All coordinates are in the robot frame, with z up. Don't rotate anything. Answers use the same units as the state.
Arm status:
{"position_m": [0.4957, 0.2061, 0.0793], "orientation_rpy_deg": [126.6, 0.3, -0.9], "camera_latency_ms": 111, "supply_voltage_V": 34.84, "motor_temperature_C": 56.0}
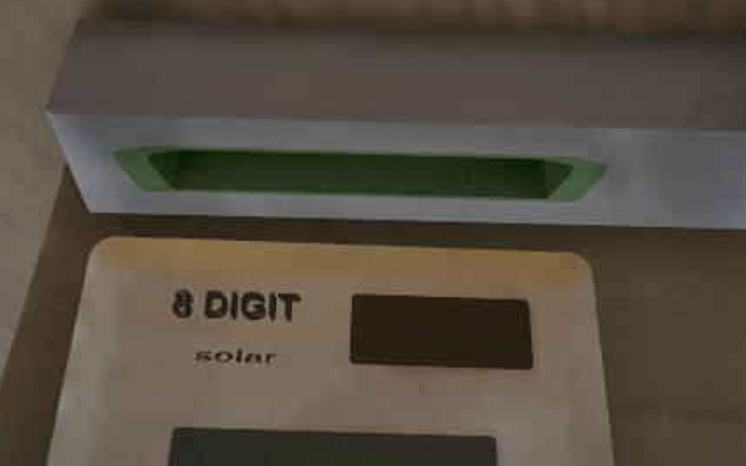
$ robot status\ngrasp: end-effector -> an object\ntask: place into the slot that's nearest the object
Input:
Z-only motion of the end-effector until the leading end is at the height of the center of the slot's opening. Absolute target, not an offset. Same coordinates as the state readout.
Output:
[0.4957, 0.2061, 0.0600]
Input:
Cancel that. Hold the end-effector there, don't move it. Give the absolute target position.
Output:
[0.4957, 0.2061, 0.0793]
